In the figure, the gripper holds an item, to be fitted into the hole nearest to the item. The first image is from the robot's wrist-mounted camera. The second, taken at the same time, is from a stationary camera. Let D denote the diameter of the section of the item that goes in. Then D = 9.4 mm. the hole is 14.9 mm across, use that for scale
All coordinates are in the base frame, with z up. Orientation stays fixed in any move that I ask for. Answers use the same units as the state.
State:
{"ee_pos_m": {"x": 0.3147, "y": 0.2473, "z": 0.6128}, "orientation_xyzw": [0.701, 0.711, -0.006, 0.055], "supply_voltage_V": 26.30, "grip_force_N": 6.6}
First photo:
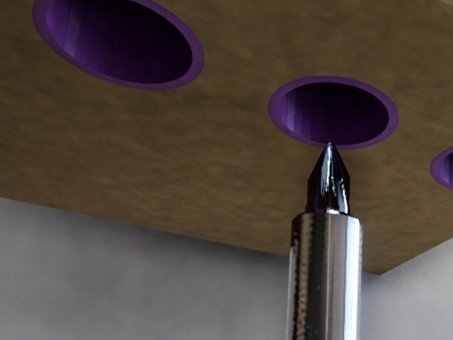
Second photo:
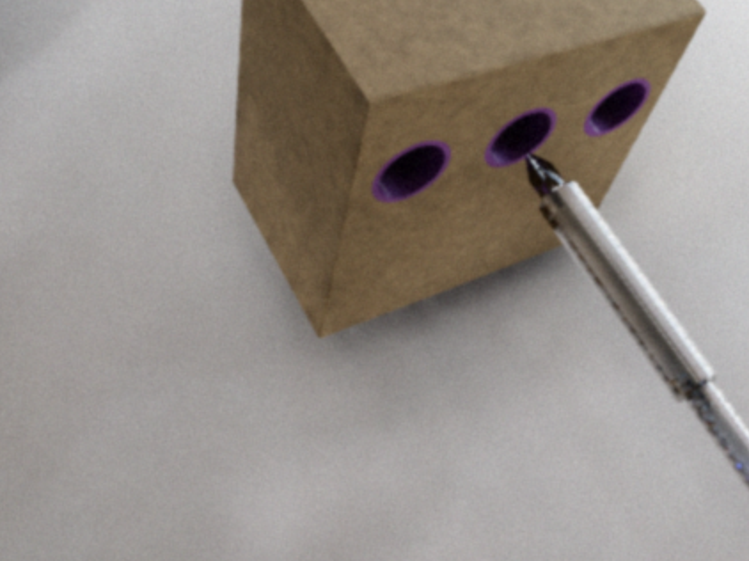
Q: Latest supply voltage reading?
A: 26.30 V

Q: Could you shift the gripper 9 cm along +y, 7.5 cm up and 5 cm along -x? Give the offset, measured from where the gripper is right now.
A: {"x": -0.0500, "y": 0.0900, "z": 0.0750}
